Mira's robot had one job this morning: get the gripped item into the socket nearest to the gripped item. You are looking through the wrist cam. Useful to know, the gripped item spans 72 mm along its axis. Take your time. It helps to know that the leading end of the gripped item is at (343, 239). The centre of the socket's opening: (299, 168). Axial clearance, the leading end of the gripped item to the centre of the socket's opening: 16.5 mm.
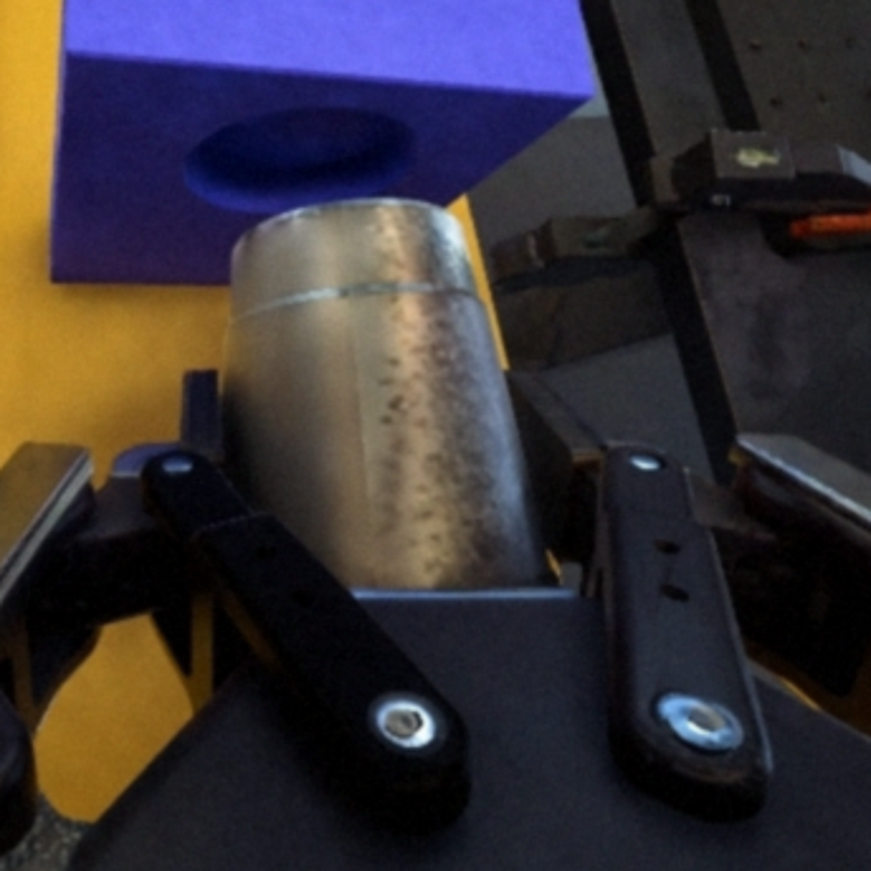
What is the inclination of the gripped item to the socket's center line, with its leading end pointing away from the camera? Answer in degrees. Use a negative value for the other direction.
-1
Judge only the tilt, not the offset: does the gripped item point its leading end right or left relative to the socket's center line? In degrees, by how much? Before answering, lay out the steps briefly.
Leading end at (343, 239)
50 mm back along its center line: (367, 478)
If it were straight, that would be at (365, 478)
The difference has a component of 1.4 px right
At about 5.11 px/mm, that's 1.4 / 5.11 = 0.3 mm
Its rear end leans asin(0.3 / 50) = 0° that way
Answer: 0°
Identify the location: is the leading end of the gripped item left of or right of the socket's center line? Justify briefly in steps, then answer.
Leading end at (343, 239), socket at (299, 168)
Gap along the axis ≈ 16.5 mm
Pushed straight in, it lands at (337, 167)
Its miss has a component of 37.5 px right
Scale that way ≈ 4.63 px/mm
Offset = 37.5 / 4.63 = 8.1 mm
Answer: Right
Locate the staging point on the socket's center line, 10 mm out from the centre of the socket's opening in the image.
(303, 211)
